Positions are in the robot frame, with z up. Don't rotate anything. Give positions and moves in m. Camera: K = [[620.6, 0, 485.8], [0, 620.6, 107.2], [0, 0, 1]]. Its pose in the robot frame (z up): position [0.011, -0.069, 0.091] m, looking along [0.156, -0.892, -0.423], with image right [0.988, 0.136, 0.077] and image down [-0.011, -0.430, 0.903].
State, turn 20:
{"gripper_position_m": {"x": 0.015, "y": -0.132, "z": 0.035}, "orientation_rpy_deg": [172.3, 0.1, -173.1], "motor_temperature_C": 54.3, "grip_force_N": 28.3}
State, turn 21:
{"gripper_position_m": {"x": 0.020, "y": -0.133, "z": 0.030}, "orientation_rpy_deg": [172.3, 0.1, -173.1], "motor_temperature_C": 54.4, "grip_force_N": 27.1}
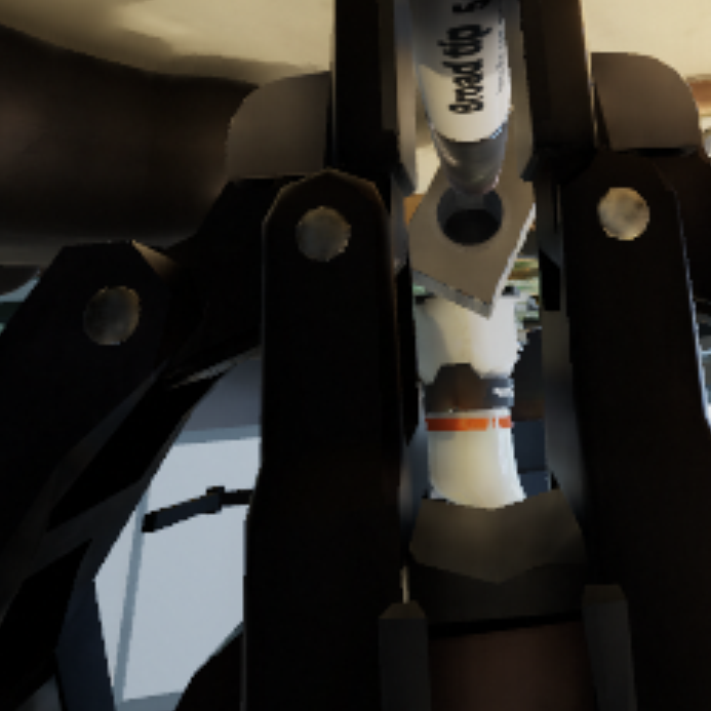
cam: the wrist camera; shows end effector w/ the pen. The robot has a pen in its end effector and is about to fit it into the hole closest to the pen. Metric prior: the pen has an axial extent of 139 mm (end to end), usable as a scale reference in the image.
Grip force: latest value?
27.1 N

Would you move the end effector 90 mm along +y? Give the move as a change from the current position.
{"x": 0.000, "y": 0.090, "z": 0.000}

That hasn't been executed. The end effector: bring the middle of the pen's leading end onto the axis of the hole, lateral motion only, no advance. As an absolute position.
{"x": 0.018, "y": -0.133, "z": 0.039}

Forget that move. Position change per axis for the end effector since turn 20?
{"x": 0.005, "y": -0.001, "z": -0.005}
